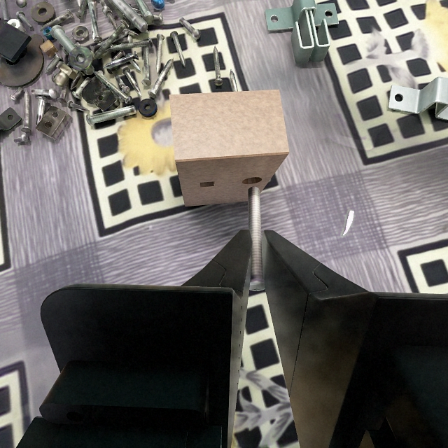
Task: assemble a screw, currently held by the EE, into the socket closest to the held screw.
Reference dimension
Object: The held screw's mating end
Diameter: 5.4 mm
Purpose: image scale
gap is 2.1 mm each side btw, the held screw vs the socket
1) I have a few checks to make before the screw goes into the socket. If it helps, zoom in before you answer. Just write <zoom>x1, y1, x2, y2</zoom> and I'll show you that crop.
<zoom>200, 150, 300, 250</zoom>
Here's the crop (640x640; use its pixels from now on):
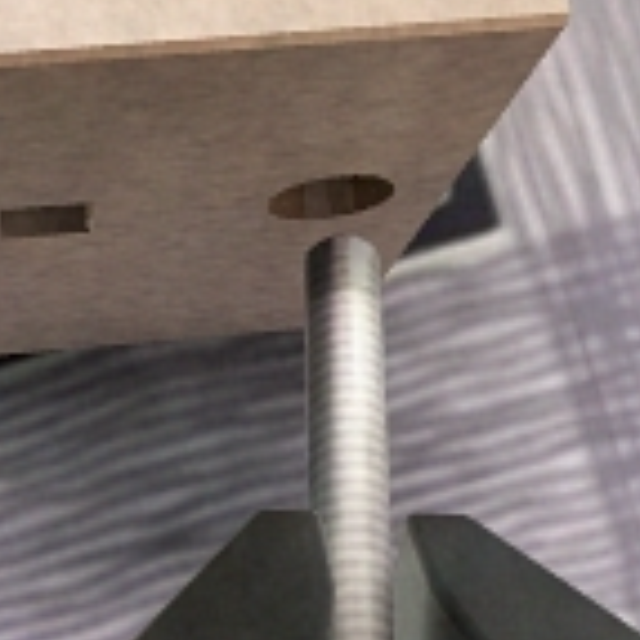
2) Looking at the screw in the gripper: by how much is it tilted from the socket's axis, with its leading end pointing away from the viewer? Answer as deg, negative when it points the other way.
23
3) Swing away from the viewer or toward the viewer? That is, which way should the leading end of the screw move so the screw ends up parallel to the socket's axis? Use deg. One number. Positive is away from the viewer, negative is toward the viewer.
-23
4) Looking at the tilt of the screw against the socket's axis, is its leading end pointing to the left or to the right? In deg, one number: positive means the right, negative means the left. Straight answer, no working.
5
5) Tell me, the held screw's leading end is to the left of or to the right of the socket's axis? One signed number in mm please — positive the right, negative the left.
0.2
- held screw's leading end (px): [340, 252]
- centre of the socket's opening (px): [330, 198]
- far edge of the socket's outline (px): [333, 218]
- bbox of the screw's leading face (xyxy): [303, 228, 378, 275]
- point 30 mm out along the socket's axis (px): [384, 598]
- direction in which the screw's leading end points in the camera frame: [0.03, -0.85, 0.53]
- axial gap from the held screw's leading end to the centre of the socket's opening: 4.2 mm
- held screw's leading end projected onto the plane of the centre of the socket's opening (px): [333, 198]
